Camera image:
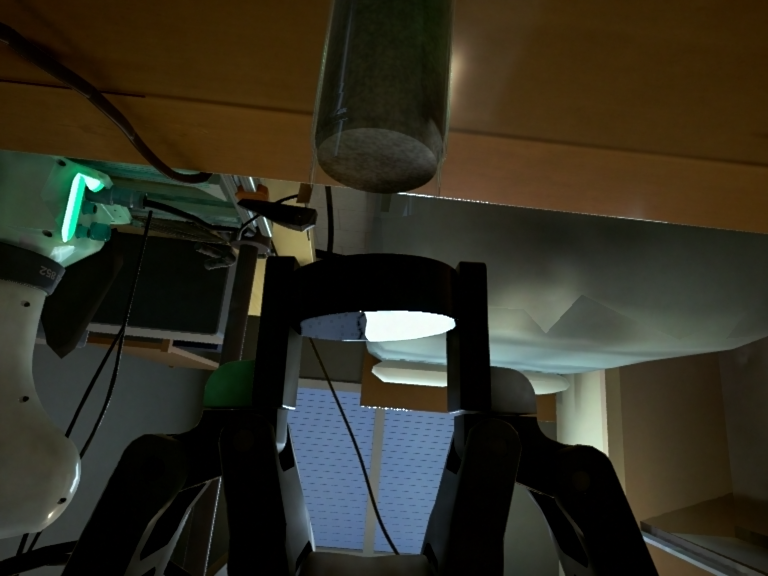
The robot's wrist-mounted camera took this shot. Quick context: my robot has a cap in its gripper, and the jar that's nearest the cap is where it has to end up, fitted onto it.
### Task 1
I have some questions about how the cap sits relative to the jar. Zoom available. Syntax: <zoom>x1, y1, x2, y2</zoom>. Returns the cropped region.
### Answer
<zoom>230, 0, 630, 400</zoom>
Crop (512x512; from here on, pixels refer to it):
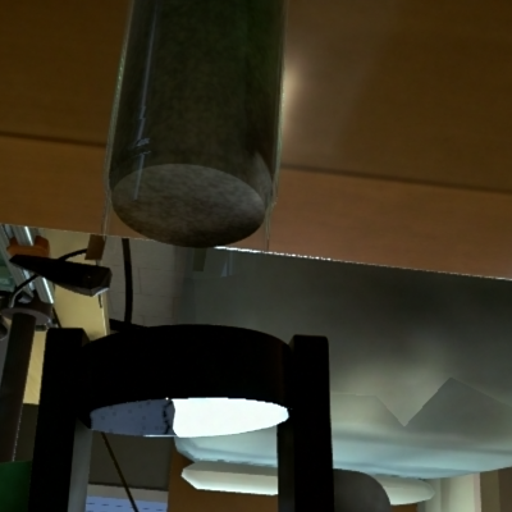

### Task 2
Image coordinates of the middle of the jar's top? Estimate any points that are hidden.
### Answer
[188, 211]

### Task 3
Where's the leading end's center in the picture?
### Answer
[184, 359]

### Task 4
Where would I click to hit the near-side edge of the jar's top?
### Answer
[192, 164]

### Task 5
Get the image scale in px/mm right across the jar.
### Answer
4.2

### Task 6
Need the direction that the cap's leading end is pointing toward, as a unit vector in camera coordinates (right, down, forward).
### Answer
[-0.03, -0.96, 0.26]

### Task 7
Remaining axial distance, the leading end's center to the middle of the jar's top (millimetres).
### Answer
38.7 mm

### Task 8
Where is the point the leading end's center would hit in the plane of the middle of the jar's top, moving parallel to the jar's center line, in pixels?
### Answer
[199, 196]

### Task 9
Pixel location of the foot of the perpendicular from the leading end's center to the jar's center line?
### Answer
[172, 366]

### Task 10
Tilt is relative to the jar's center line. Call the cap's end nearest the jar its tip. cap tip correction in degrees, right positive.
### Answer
7

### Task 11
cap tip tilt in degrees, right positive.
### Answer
-7

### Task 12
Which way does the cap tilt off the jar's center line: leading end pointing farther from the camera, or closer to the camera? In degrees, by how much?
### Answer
0 degrees

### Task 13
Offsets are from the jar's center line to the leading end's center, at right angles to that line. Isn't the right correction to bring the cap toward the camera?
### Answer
No

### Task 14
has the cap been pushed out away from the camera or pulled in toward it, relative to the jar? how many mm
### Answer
pulled in toward the camera, 6.7 mm

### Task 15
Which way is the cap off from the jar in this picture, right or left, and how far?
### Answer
Right, 2.4 mm

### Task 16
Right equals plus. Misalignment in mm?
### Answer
2.4 mm
